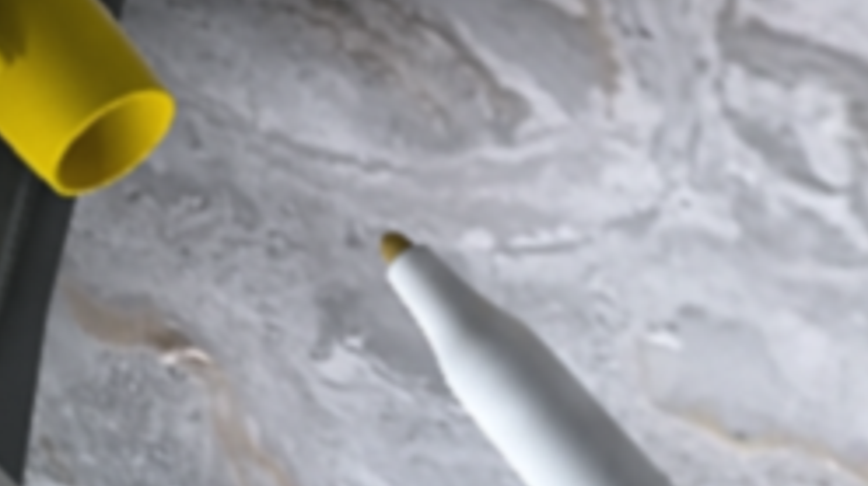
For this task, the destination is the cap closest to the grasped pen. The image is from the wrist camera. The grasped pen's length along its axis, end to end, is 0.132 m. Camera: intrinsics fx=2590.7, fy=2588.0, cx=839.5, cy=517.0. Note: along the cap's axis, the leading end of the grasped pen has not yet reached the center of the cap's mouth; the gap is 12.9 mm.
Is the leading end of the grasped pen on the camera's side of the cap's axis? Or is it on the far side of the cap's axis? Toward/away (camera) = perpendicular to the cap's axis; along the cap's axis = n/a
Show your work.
Leading end at (384, 234), cap at (114, 142)
Gap along the axis ≈ 12.9 mm
Pushed straight in, it lands at (281, 117)
Its miss has a component of 86.8 px away from the camera
Scale that way ≈ 5.62 px/mm
Offset = 86.8 / 5.62 = 15.4 mm
So: far side

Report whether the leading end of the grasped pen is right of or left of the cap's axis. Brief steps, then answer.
Leading end at (384, 234), cap at (114, 142)
Gap along the axis ≈ 12.9 mm
Pushed straight in, it lands at (281, 117)
Its miss has a component of 142.7 px right
Scale that way ≈ 13.25 px/mm
Offset = 142.7 / 13.25 = 10.8 mm
So: right

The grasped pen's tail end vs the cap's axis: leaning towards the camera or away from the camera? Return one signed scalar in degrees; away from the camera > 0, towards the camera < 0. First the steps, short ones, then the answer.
Leading end at (384, 234)
20 mm back along its center line: (545, 422)
If it were straight, that would be at (548, 421)
The difference has a component of 1.1 px towards the camera
At about 3.35 px/mm, that's 1.1 / 3.35 = 0.3 mm
Its tail end leans asin(0.3 / 20) = 1° that way, so its leading end points away from the camera
So: -1
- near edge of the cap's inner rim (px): (93, 121)
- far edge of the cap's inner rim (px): (134, 163)
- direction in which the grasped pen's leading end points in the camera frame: [-0.65, -0.74, 0.17]
